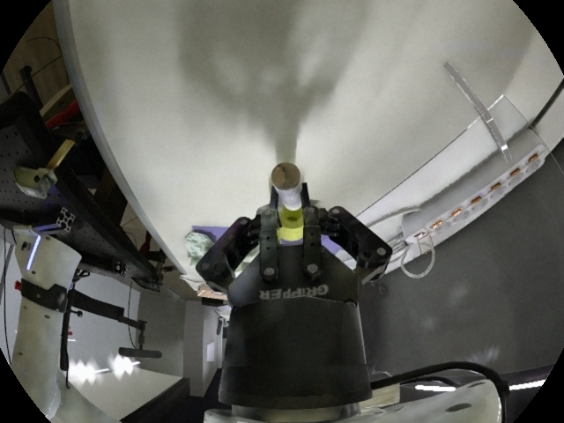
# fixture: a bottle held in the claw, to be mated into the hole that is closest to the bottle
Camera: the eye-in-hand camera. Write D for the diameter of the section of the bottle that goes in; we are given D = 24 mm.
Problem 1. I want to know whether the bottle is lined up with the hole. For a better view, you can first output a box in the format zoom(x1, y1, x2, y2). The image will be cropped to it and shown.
zoom(240, 130, 360, 250)
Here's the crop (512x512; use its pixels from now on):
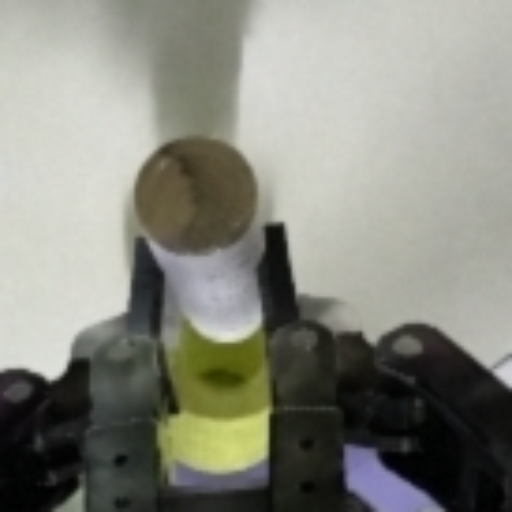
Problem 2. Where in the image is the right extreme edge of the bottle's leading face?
[266, 306]
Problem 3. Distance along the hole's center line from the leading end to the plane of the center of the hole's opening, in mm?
22.6 mm
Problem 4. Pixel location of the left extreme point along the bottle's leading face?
[187, 303]
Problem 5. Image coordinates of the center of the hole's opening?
[223, 350]
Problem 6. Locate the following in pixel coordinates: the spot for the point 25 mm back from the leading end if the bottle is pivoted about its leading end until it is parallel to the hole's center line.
[230, 246]
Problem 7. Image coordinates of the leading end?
[226, 305]
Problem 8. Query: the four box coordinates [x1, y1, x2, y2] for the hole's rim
[180, 314, 265, 388]
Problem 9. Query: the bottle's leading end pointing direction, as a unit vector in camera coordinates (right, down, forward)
[0.13, 0.24, 0.96]
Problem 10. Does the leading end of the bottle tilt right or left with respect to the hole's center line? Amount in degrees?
5° right
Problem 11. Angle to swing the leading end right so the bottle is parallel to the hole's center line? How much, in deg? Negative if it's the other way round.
-5
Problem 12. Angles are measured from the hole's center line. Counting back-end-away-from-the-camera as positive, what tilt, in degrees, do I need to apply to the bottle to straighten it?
18 degrees
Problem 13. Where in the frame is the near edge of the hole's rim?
[220, 388]
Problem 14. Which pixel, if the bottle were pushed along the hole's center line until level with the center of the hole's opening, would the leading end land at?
[224, 350]
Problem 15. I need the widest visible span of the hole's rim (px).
86
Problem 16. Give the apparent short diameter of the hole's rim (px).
74
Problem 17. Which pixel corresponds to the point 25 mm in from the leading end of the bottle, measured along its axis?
[218, 275]
